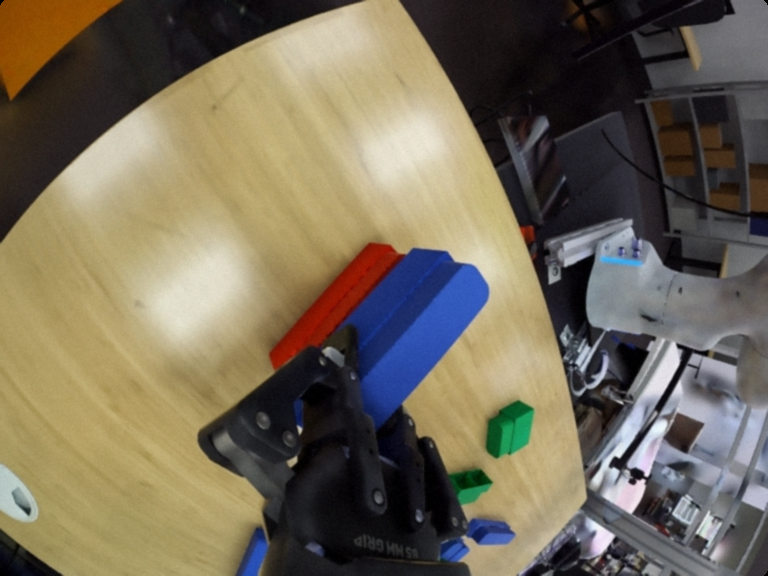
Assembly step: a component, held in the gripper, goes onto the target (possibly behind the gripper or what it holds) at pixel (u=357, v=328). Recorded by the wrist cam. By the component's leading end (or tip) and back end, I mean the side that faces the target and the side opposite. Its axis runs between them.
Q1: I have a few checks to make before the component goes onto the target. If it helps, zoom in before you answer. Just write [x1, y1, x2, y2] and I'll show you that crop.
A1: [230, 170, 530, 470]
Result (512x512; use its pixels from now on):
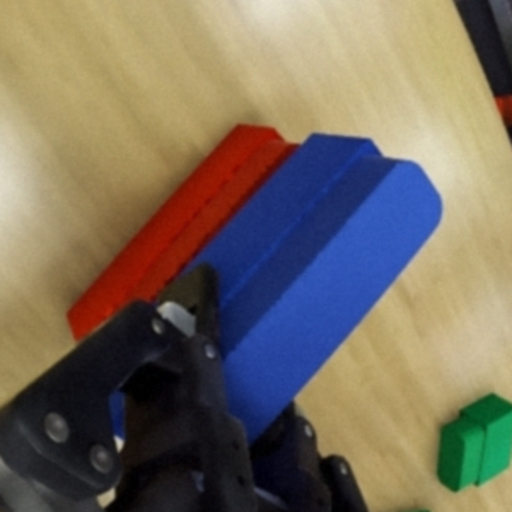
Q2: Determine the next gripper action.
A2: Shift the component 0.5 mm toward the bottom of the picture. Then guide it straight on.
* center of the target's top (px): (217,271)
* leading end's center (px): (228,278)
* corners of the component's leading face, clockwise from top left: (313,131), (356,186), (145,419), (85,376)
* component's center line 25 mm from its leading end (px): (255,298)
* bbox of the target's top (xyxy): [88, 133, 336, 404]
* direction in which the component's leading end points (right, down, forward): [-0.42, -0.15, 0.89]
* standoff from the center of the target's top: 10.9 mm
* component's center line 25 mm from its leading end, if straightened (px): (256,299)
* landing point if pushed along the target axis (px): (217,270)
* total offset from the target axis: 0.5 mm
